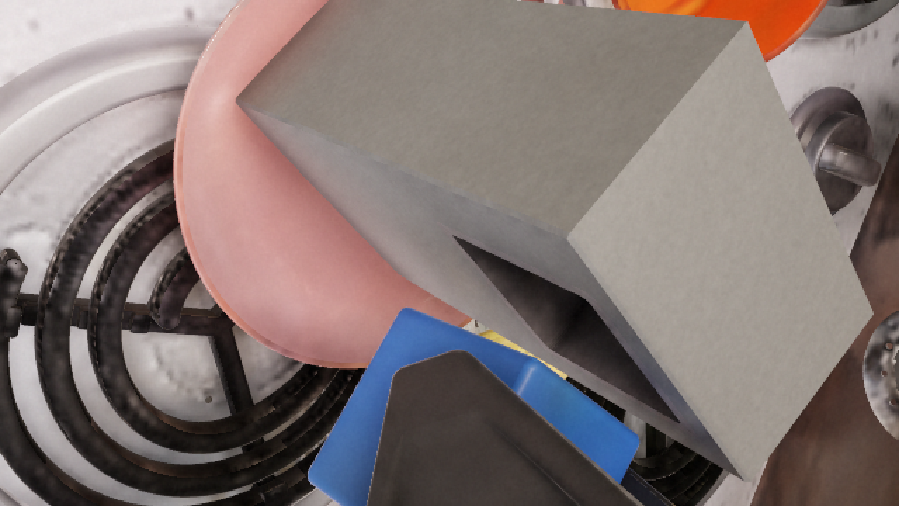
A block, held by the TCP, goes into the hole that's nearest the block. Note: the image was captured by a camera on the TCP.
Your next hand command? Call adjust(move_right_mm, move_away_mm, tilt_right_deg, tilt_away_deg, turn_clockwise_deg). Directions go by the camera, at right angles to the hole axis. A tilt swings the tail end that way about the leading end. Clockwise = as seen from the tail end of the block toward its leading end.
adjust(0.9, 2.3, -11, -1, -2)
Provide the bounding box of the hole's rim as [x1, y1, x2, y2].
[449, 233, 683, 426]
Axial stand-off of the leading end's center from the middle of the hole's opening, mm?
9 mm
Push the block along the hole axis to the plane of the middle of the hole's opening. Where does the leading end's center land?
(561, 321)
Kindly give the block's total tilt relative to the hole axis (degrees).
11
